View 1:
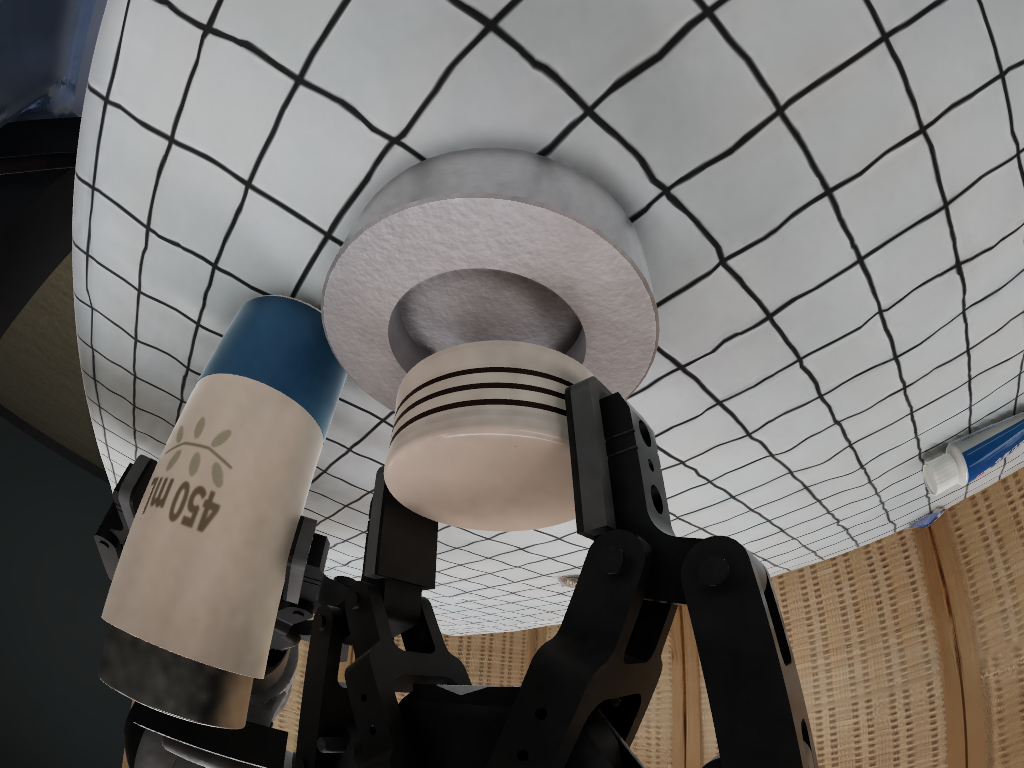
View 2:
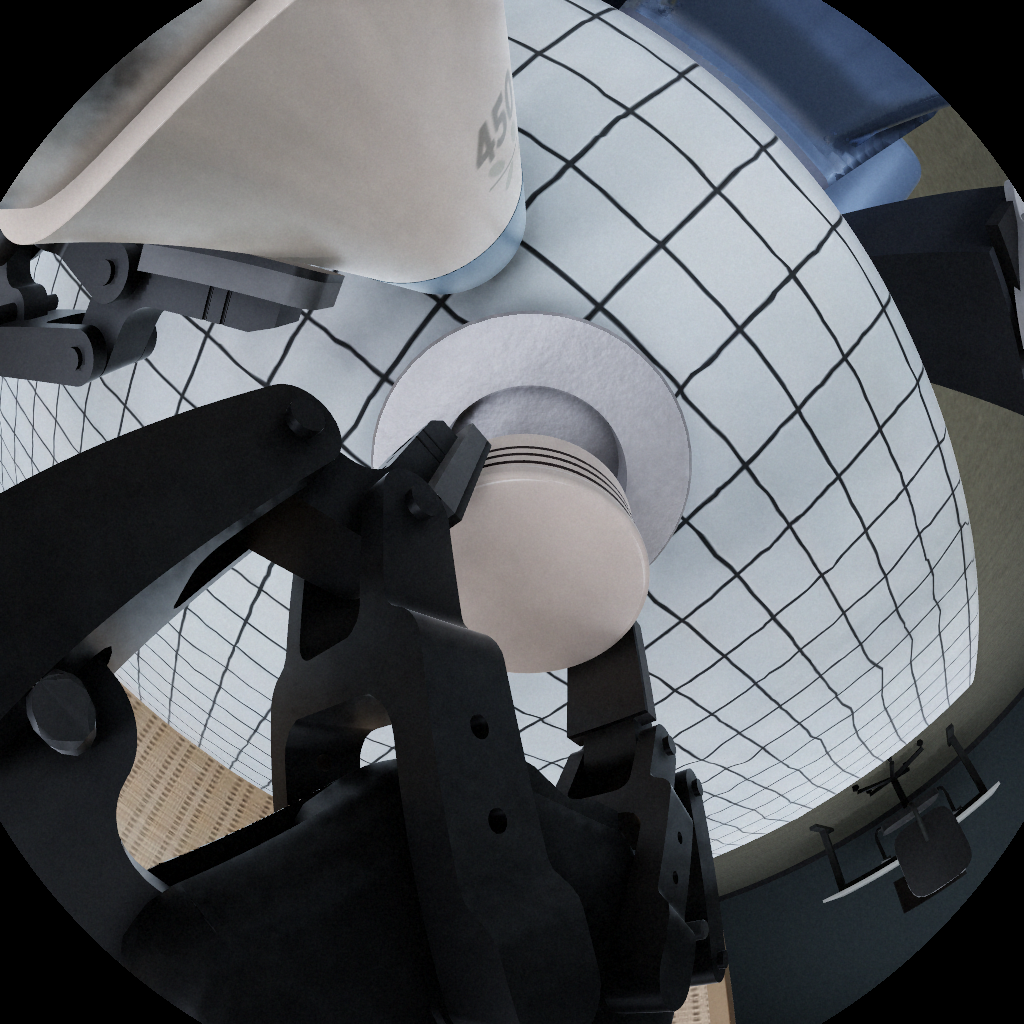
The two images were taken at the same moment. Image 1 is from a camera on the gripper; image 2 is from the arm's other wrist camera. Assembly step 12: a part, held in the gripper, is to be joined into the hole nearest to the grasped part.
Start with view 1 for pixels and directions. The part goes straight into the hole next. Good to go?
Not yet. Tilt the part's rear end 4° left, pivoting on its leading end. Move the part 7 mm left. Then guide it straight in.
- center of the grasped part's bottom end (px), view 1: [500, 412]
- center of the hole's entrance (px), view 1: [485, 348]
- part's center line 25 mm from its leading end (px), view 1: [499, 486]
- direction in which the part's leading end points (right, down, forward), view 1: [0.00, -0.78, 0.62]
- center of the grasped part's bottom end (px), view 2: [525, 535]
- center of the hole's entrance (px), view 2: [530, 483]
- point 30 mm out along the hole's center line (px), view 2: [528, 521]
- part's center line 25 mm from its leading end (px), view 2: [522, 589]
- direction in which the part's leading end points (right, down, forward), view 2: [0.07, -0.48, 0.88]
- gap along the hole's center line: 25 mm
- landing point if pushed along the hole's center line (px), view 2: [527, 501]
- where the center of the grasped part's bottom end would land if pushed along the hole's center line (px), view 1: [506, 351]
